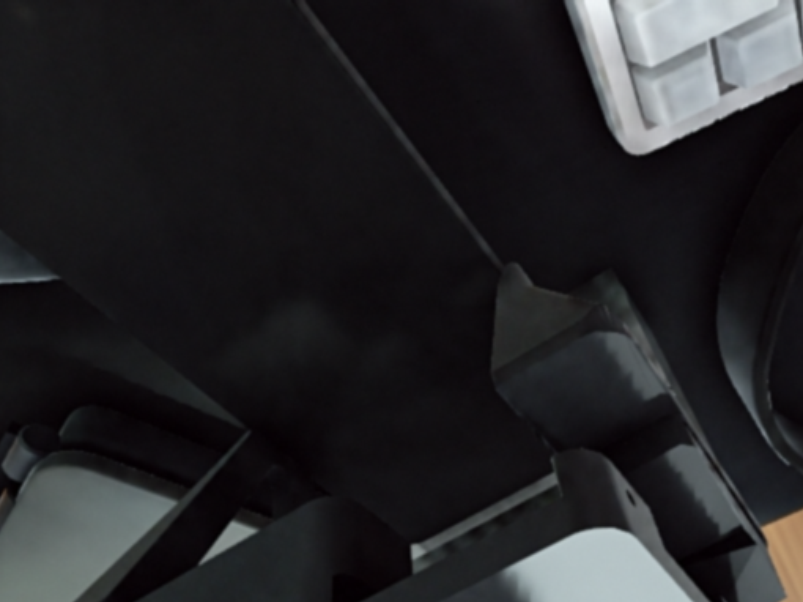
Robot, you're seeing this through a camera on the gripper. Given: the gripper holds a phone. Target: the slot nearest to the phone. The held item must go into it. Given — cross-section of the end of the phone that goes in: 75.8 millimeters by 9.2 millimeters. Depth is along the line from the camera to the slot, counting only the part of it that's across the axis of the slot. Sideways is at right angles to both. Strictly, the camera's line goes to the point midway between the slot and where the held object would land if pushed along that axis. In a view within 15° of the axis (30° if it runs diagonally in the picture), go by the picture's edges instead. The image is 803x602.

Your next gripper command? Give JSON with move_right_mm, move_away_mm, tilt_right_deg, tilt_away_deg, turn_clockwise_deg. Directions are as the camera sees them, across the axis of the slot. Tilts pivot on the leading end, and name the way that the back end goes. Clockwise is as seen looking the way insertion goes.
{"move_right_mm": 0.3, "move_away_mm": 1.6, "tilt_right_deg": 0, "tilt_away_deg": 0, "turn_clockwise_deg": 0}
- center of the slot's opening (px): (510,488)
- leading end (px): (507,486)
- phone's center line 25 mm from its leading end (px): (459,438)
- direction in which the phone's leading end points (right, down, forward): [0.53, 0.62, 0.58]

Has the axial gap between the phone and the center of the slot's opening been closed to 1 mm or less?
no
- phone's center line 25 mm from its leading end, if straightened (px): (459,438)
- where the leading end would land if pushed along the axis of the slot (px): (512,491)
